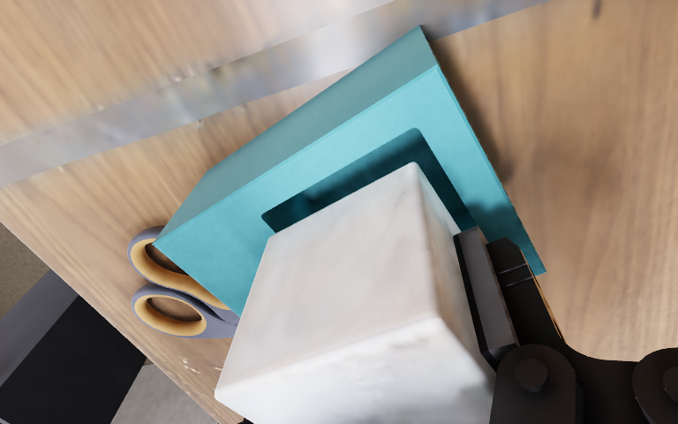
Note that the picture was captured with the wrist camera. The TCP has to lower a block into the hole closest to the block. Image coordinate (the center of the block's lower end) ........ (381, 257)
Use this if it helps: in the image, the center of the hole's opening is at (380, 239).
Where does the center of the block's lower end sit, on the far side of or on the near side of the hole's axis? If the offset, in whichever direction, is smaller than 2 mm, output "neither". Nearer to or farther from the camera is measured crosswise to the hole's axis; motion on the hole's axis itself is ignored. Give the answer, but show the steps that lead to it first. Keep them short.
Leading end at (381, 257), hole at (380, 239)
Gap along the axis ≈ 3.2 mm
Pushed straight in, it lands at (381, 250)
Its miss has a component of 11.6 px to the far side
Scale that way ≈ 2.27 px/mm
Offset = 11.6 / 2.27 = 5.1 mm
So: Far side

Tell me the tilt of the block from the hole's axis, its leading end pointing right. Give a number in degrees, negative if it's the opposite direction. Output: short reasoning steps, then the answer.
Leading end at (381, 257)
50 mm back along its center line: (382, 412)
If it were straight, that would be at (381, 409)
The difference has a component of 0.7 px right
At about 4.49 px/mm, that's 0.7 / 4.49 = 0.2 mm
Its rear end leans asin(0.2 / 50) = 0° that way
So: 0

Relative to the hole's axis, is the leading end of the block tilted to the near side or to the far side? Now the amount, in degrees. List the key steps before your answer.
Leading end at (381, 257)
50 mm back along its center line: (382, 412)
If it were straight, that would be at (381, 409)
The difference has a component of 2.6 px to the far side
At about 2.24 px/mm, that's 2.6 / 2.24 = 1.2 mm
Its rear end leans asin(1.2 / 50) = 1° that way, so its leading end points to the near side
So: Near side, 1 degree

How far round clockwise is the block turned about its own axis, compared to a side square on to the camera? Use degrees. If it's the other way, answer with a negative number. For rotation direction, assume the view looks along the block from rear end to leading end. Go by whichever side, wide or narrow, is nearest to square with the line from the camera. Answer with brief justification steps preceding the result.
Across its leading end, its midline runs from (316, 284) to (457, 224)
Square to the camera, that would run from (301, 256) to (464, 257)
So it's rolled about 31° counterclockwise
So: -31
